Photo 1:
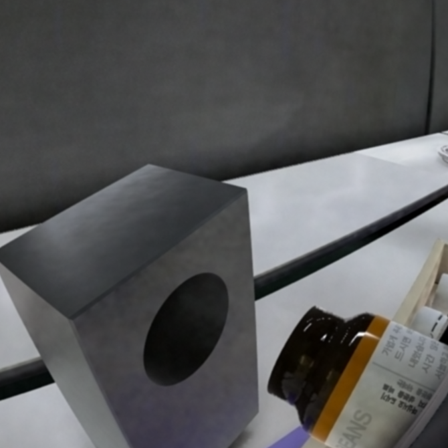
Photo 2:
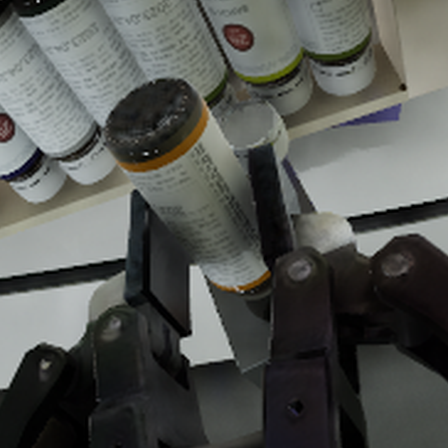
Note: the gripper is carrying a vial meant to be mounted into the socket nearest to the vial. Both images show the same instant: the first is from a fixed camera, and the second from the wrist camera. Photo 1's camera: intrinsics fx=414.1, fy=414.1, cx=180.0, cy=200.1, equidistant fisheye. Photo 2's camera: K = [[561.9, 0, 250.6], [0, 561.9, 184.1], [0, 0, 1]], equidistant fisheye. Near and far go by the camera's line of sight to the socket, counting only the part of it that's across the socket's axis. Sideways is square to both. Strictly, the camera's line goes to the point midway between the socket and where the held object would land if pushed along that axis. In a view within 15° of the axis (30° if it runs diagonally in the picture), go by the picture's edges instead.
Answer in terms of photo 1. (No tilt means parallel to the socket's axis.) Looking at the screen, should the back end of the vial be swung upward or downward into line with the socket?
upward
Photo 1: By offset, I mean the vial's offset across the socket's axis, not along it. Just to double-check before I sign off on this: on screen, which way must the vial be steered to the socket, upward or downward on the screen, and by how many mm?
Downward, 5.8 mm
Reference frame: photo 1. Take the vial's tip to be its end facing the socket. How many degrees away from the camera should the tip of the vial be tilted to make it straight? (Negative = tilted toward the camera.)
6°
